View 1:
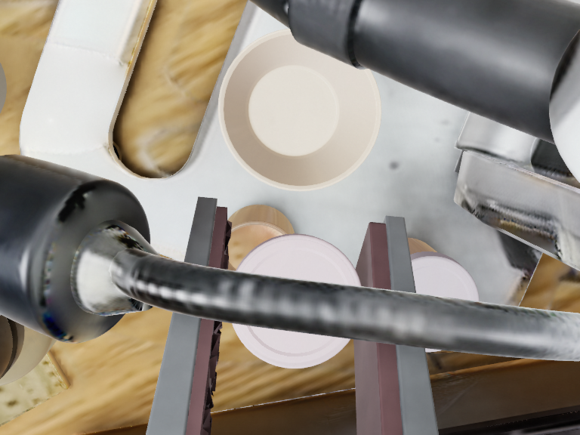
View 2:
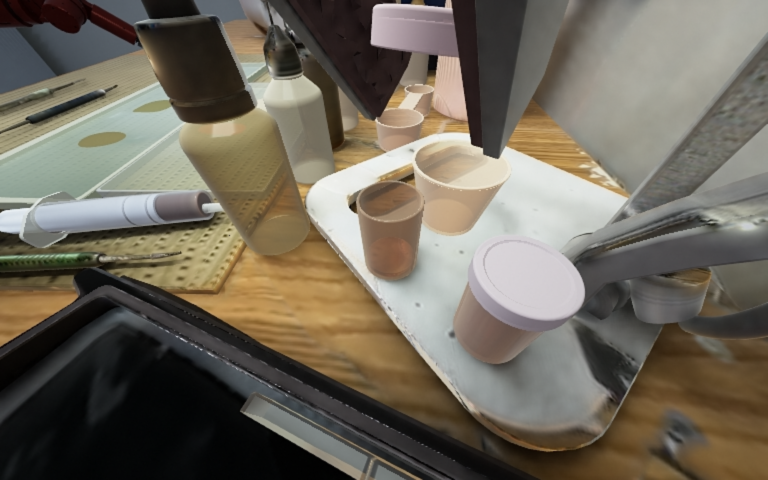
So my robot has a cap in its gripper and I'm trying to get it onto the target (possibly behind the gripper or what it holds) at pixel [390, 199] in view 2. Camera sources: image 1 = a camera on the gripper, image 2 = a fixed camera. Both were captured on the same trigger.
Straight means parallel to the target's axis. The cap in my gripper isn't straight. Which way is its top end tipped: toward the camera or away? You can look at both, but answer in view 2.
Away from the camera.

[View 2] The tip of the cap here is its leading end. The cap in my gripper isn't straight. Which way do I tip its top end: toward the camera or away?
Toward the camera.

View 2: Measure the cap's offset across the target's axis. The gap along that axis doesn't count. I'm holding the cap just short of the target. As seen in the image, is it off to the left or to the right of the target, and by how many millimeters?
To the right, 8.0 mm

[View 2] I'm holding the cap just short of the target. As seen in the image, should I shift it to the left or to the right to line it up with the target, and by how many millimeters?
To the left, 8.0 mm

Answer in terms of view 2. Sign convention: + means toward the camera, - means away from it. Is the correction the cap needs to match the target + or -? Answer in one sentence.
The correction is -.

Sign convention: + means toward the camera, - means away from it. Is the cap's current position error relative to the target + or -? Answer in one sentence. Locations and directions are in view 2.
The error is +.

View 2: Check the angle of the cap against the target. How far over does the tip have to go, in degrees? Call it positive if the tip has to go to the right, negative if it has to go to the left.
+5.2°

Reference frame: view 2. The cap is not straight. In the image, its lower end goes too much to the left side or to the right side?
left
